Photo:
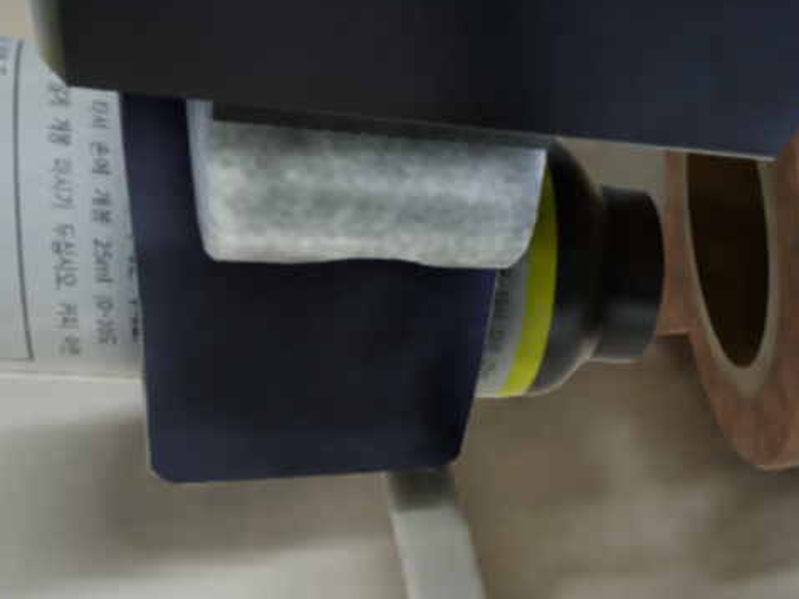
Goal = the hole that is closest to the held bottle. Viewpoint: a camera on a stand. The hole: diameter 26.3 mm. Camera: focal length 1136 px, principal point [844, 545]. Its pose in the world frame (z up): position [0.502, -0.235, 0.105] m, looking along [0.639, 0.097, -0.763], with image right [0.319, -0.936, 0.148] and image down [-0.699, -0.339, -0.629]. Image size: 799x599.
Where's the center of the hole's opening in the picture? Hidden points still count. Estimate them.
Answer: [724, 226]
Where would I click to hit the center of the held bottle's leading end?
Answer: [631, 276]
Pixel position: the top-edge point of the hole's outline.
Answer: [707, 74]
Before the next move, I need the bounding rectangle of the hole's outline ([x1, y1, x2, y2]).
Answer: [687, 73, 768, 368]
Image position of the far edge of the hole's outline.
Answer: [690, 231]
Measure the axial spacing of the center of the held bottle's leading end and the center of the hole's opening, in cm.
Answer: 0.85
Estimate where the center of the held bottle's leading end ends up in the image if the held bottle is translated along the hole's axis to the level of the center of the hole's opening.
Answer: [718, 268]
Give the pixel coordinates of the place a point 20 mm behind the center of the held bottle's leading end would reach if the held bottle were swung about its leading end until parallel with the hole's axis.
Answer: [407, 298]
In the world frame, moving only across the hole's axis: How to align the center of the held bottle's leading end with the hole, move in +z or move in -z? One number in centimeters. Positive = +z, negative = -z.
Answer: 0.52
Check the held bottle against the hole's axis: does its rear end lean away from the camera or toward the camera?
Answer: toward
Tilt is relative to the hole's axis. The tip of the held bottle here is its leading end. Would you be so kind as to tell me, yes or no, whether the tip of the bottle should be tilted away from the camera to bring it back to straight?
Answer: No
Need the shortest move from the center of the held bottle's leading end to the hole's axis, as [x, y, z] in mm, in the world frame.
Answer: [-0.5, -0.4, 5.2]
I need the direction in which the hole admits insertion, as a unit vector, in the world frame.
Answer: [0.63, -0.78, 0.00]
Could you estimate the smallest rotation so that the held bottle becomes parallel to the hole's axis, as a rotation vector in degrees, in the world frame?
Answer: [-12, -9, -1]
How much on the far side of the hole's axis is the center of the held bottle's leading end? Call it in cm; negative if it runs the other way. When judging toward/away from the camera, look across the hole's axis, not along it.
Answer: 0.37
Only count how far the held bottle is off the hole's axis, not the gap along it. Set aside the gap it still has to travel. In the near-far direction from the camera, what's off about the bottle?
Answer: It's too far from the camera.
